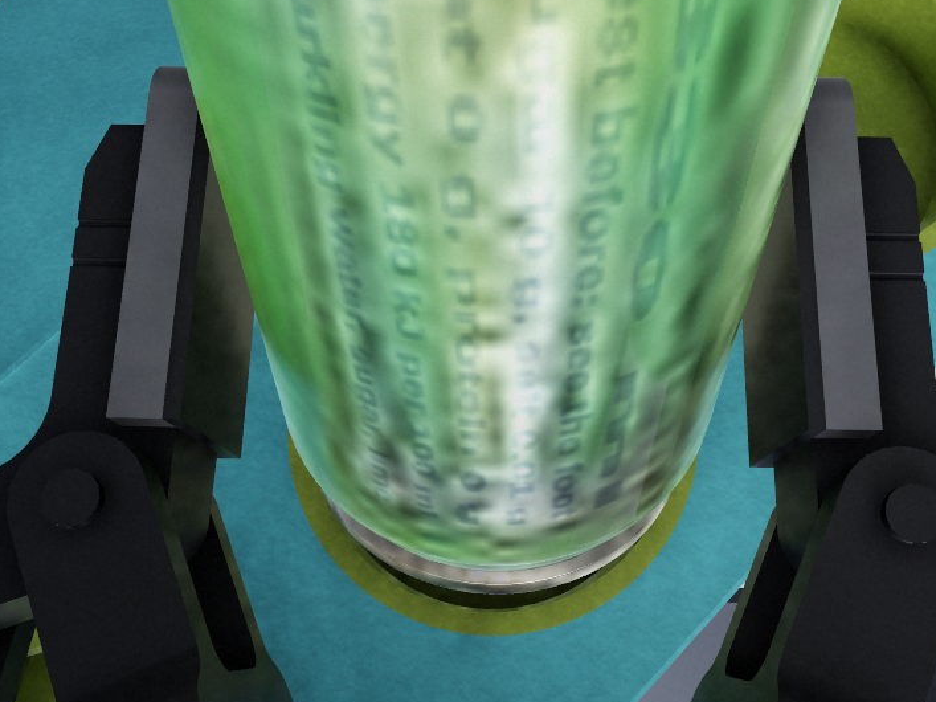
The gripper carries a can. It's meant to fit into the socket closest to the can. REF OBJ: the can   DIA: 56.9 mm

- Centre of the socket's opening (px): (494, 421)
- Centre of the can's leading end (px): (497, 422)
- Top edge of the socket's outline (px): (494, 247)
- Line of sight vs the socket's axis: 9 degrees
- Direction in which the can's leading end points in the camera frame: [-0.01, 0.62, 0.78]
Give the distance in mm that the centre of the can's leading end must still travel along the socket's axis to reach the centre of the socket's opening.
Can't tell exactly when looking along the axis: roughly 4 to 21 mm. A look from the side would settle it.
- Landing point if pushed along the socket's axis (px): (495, 436)
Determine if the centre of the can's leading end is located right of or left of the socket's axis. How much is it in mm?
0 mm
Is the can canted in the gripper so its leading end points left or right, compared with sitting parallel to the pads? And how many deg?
0 degrees
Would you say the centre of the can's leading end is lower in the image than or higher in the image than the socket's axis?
Lower
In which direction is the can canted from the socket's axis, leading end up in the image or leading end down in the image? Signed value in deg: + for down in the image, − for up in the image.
+25
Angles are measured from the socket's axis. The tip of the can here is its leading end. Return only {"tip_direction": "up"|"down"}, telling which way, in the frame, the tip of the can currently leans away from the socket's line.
{"tip_direction": "down"}
